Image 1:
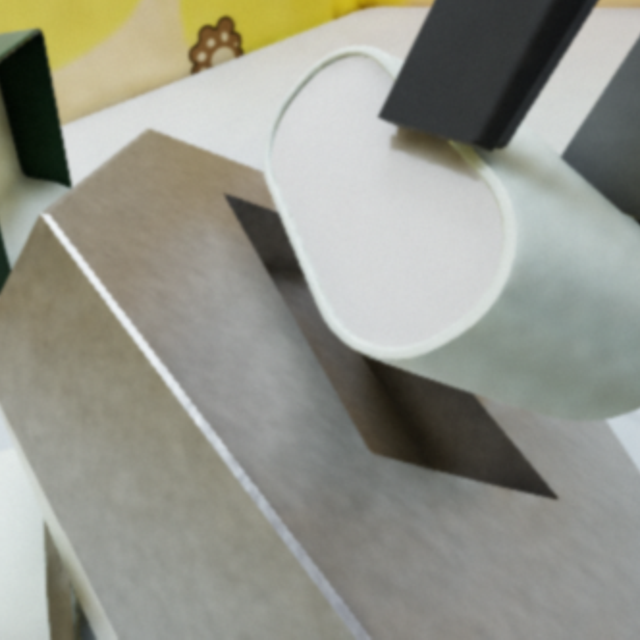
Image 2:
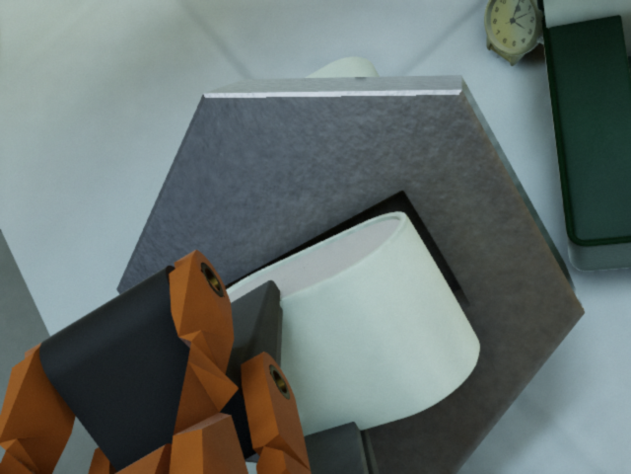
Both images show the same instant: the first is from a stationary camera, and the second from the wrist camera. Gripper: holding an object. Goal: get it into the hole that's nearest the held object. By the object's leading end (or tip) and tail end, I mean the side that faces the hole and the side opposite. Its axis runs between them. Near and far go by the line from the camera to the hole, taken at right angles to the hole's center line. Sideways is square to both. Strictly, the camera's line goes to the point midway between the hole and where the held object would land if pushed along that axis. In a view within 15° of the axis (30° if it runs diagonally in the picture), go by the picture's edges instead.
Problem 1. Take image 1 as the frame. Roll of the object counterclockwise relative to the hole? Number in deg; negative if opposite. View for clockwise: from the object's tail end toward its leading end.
-1
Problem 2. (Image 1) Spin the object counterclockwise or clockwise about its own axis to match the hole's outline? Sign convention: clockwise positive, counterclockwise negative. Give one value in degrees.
-1
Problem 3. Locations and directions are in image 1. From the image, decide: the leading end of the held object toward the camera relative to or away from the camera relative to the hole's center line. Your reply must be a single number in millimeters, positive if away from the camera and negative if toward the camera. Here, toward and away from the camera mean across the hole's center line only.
+3.7
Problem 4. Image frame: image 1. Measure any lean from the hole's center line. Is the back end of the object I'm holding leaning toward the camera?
Yes.
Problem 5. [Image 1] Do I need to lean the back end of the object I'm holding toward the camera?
No.
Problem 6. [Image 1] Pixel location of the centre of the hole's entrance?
[353, 312]
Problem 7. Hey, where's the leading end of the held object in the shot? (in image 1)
[361, 268]
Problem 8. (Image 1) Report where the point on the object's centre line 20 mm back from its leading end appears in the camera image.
[432, 210]
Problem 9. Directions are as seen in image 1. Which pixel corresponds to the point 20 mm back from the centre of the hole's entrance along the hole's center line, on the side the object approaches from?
[415, 248]
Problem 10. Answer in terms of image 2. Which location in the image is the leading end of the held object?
[344, 302]
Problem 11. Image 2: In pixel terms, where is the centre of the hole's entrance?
[333, 301]
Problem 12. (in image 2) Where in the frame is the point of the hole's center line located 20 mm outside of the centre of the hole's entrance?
[322, 328]
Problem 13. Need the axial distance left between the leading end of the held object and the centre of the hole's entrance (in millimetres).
8.2
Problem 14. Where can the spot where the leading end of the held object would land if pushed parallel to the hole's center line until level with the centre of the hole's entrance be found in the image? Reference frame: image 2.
[348, 291]
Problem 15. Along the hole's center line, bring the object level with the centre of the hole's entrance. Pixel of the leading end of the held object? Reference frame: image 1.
[338, 292]
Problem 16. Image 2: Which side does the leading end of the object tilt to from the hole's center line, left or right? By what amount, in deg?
5 degrees right
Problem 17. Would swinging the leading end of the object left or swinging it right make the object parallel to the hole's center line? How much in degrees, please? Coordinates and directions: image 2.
5 degrees left
